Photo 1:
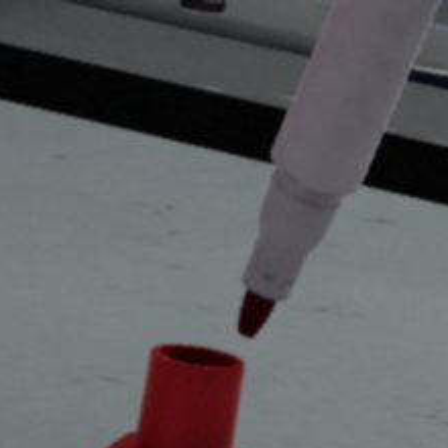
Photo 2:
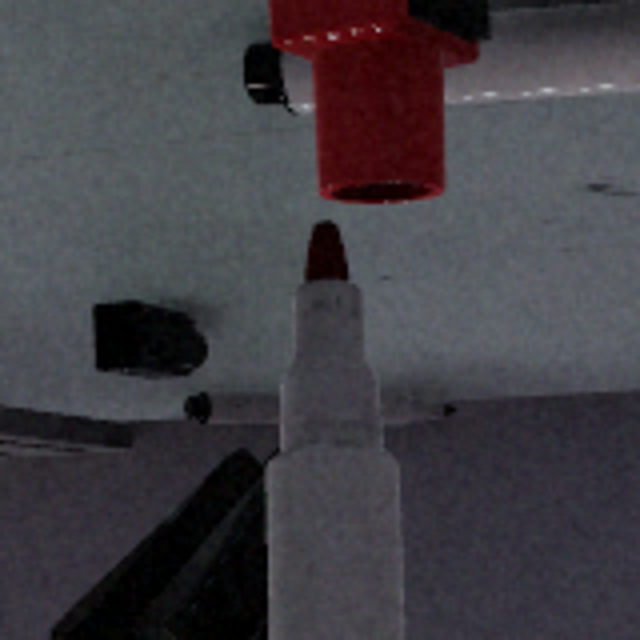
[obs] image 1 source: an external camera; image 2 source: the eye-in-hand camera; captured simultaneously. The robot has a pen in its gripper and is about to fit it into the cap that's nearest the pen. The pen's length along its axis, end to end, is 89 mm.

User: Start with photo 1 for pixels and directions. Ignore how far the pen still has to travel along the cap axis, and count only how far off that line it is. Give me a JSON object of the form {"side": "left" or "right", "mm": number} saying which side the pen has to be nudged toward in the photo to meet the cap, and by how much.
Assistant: {"side": "left", "mm": 4.1}
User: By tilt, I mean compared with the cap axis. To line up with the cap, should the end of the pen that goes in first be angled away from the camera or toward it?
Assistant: toward
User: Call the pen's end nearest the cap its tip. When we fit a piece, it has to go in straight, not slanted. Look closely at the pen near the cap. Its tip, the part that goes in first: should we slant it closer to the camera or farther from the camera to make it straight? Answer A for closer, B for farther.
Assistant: A
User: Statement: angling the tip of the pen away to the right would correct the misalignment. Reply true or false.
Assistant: true
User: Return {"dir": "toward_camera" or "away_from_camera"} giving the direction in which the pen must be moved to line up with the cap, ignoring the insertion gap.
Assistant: {"dir": "toward_camera"}
